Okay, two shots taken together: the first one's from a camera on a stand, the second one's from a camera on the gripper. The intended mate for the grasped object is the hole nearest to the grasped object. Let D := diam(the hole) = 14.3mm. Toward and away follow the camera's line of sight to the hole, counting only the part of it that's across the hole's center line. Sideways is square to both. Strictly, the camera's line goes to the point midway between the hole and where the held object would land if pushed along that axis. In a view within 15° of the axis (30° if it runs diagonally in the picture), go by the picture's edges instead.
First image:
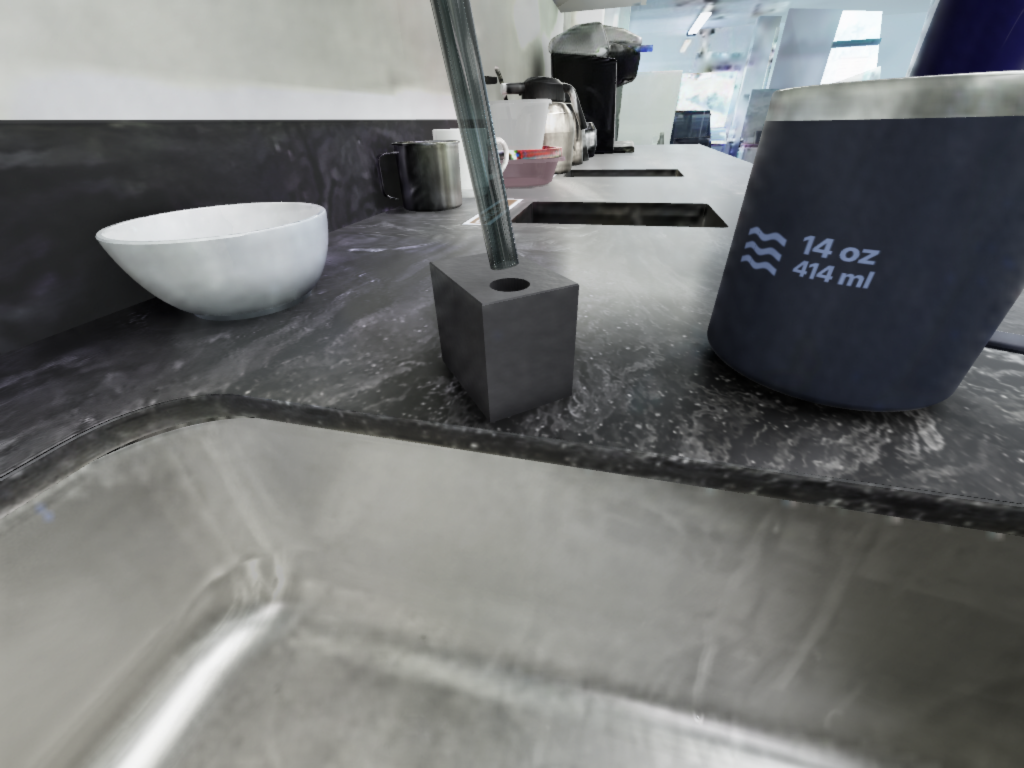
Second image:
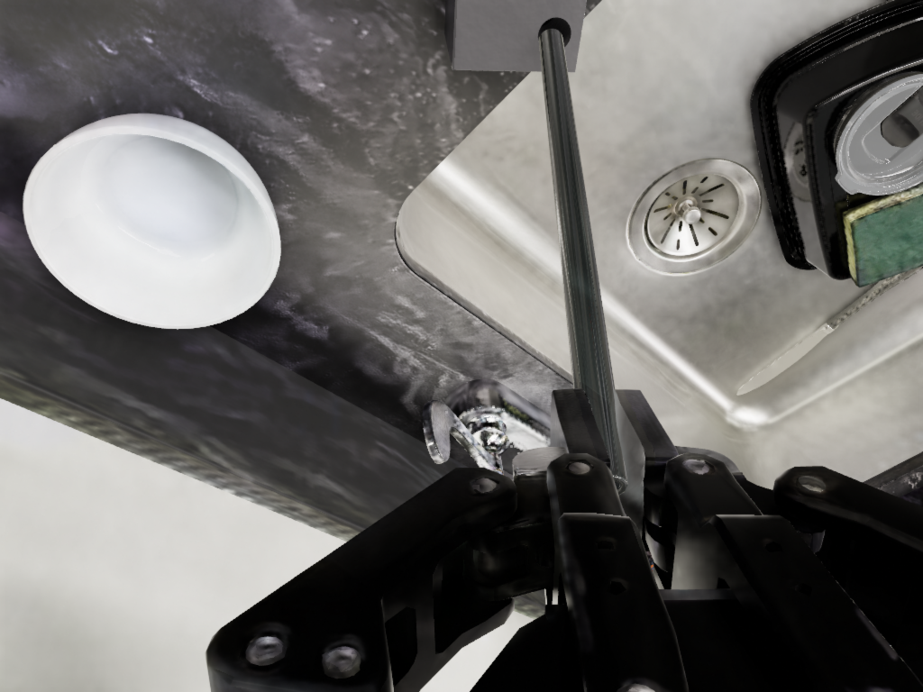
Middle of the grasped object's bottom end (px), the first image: [504, 265]
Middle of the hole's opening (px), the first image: [509, 284]
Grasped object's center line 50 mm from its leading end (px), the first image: [469, 92]
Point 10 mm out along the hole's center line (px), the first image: [508, 255]
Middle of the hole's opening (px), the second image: [554, 35]
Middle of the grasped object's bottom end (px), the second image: [550, 40]
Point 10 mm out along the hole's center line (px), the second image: [559, 43]
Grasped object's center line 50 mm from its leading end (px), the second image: [558, 104]
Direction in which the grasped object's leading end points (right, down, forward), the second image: [0.02, -0.76, 0.65]
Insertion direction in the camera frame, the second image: [-0.09, -0.67, 0.74]
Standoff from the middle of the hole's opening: 6 mm
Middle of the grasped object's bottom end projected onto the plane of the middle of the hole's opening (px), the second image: [548, 35]
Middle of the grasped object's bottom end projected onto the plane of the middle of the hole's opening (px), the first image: [505, 282]
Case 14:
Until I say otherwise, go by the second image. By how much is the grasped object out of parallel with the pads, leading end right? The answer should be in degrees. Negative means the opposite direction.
+1.3
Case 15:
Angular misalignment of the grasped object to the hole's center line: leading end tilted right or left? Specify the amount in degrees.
Right, 9.5°
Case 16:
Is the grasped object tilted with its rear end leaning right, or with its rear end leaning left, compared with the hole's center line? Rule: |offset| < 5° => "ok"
Left
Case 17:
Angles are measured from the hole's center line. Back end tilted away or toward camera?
away
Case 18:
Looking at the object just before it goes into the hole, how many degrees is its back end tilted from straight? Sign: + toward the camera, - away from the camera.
-2.9°
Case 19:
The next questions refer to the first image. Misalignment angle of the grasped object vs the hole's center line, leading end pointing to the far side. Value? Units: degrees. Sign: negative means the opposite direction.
-1.9
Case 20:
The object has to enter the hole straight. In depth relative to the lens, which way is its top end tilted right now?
Away from the lens
